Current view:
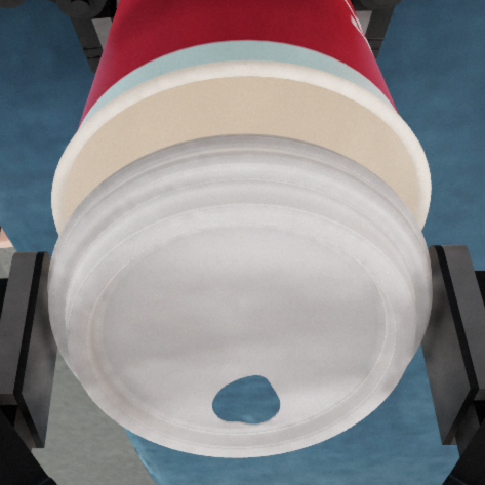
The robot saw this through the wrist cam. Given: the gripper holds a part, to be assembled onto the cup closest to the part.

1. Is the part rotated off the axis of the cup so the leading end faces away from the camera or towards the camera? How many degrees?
away, 13°

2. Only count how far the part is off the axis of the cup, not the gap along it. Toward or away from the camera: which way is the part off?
Away from the camera

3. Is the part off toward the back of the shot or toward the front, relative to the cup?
Toward the back

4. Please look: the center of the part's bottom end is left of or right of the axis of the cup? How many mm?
left, 1.1 mm

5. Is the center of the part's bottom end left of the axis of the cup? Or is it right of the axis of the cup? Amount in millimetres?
left, 1.1 mm

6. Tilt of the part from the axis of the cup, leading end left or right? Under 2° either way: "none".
none

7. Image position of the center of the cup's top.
x=239, y=224

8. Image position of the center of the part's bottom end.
x=237, y=304

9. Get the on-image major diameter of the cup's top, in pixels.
381 px

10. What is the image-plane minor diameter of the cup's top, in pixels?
261 px

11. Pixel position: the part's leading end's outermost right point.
x=428, y=295

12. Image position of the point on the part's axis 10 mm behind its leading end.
x=239, y=335

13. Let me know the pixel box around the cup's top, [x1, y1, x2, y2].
[51, 67, 432, 328]

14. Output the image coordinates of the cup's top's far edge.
x=243, y=329

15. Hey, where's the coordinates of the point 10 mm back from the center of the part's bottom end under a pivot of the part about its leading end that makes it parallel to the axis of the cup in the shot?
x=239, y=342

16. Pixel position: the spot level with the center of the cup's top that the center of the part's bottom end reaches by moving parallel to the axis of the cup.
x=236, y=267
